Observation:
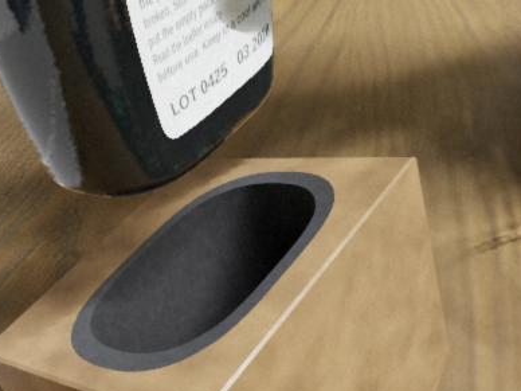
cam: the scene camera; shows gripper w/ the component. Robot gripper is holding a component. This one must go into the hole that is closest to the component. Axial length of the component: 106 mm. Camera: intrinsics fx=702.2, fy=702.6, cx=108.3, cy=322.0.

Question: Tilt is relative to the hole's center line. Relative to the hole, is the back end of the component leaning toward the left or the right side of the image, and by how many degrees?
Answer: Toward the right side, 6 degrees

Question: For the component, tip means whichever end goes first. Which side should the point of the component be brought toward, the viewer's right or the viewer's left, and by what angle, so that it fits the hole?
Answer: The viewer's right, 6°

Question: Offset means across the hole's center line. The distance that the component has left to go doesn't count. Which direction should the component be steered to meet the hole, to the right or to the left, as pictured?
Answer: It should be steered to the left.

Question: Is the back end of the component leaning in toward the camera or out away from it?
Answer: toward

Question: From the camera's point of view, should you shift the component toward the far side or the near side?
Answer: The near side
